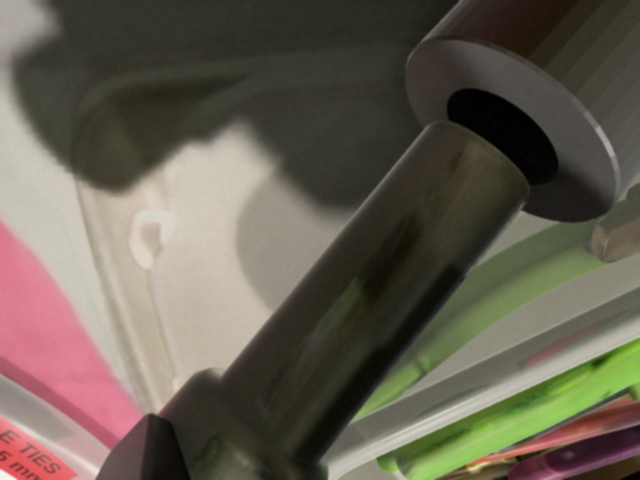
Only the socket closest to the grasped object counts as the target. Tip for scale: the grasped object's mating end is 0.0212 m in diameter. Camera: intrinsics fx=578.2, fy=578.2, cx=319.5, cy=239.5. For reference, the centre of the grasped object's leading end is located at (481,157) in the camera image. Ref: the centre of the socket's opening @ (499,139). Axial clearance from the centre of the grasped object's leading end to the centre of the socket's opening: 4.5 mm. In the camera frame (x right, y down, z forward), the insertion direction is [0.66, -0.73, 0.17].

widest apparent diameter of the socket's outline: 133 px
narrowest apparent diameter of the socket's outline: 66 px
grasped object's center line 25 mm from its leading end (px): (387,273)
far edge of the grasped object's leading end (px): (471,168)
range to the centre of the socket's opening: 10.3 cm
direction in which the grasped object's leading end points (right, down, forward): [0.63, -0.78, -0.02]
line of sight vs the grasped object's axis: 75°
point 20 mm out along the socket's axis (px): (424,224)
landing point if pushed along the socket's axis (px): (497,138)

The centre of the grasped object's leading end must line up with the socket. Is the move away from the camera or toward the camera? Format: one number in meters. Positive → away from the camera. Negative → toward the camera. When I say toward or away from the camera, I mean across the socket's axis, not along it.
-0.0003

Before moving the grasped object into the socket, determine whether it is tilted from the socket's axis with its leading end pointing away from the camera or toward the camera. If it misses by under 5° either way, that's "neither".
toward

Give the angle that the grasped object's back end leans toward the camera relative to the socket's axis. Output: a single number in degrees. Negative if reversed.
-11
